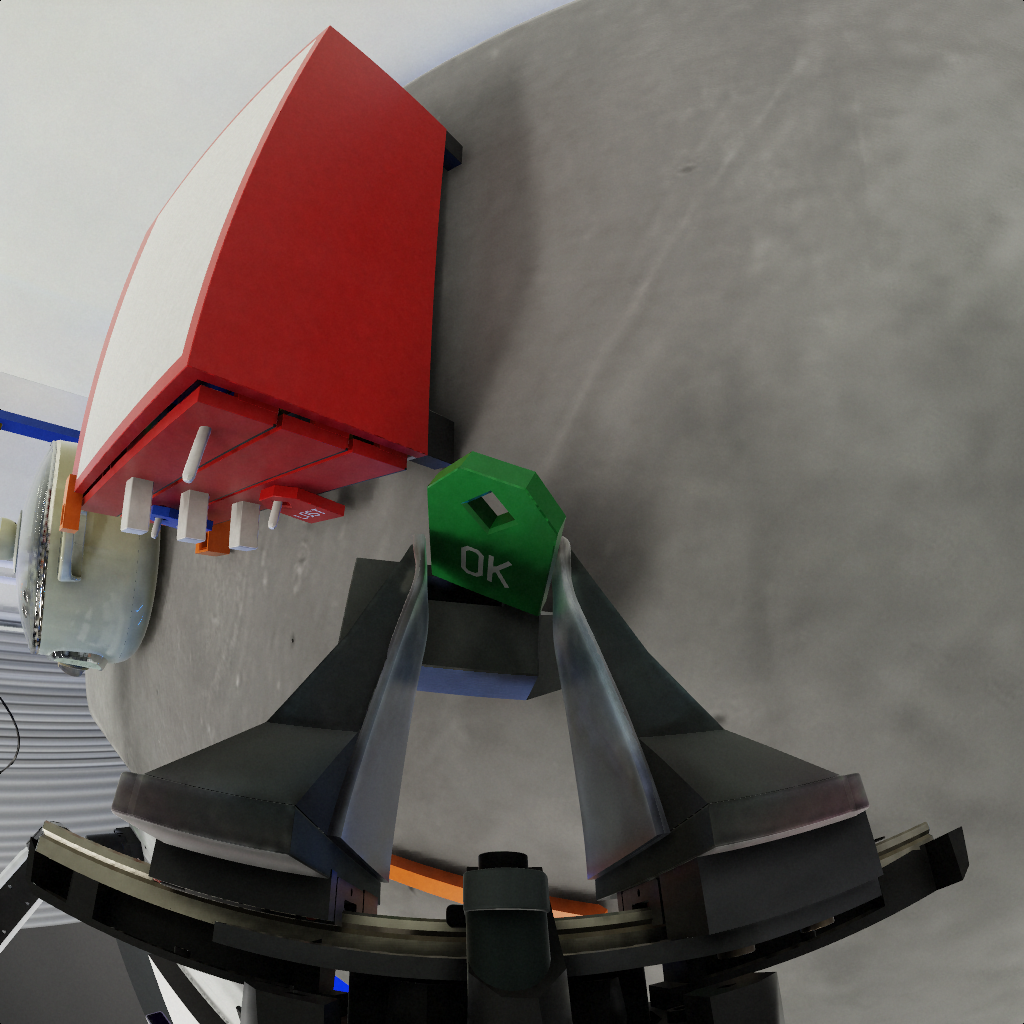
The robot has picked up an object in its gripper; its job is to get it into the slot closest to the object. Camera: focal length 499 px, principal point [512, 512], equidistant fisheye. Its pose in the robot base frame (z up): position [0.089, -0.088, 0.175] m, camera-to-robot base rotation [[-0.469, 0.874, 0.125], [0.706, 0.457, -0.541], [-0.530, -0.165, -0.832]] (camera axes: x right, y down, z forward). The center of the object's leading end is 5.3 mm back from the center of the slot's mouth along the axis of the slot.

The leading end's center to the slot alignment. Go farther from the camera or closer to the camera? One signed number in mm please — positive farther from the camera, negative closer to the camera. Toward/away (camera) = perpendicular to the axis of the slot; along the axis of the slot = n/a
1.8

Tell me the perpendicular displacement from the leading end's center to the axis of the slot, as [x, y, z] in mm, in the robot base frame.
[3.7, -8.3, 5.9]

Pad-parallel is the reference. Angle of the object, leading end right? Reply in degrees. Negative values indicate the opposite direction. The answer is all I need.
0

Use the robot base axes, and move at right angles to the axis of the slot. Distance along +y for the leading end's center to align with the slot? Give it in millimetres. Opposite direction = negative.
-8.3

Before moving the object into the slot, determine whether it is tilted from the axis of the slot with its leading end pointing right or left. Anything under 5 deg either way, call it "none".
none

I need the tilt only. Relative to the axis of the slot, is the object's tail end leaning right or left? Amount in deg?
1 deg right

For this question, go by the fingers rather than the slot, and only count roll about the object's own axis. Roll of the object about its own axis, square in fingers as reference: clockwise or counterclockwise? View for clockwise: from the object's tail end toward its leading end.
Clockwise

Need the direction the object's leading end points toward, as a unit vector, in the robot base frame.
[0.74, -0.12, -0.66]

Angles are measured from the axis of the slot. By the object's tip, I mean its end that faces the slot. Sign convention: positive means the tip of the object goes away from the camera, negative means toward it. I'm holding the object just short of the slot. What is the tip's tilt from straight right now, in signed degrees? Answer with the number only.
-11

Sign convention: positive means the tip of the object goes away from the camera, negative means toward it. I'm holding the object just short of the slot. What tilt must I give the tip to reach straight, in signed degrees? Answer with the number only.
11

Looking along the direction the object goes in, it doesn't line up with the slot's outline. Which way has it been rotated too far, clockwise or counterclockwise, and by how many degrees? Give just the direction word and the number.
clockwise 20

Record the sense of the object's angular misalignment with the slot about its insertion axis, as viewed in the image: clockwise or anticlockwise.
clockwise
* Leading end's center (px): [488, 587]
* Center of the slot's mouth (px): [447, 589]
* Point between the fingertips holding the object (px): [489, 559]
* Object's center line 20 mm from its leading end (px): [492, 535]
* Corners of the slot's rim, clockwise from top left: [393, 572], [506, 582], [504, 606], [388, 595]
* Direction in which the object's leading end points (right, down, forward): [-0.08, 0.70, 0.71]
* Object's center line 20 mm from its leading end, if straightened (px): [491, 549]
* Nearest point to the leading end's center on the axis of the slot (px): [446, 581]
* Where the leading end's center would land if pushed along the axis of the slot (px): [487, 595]
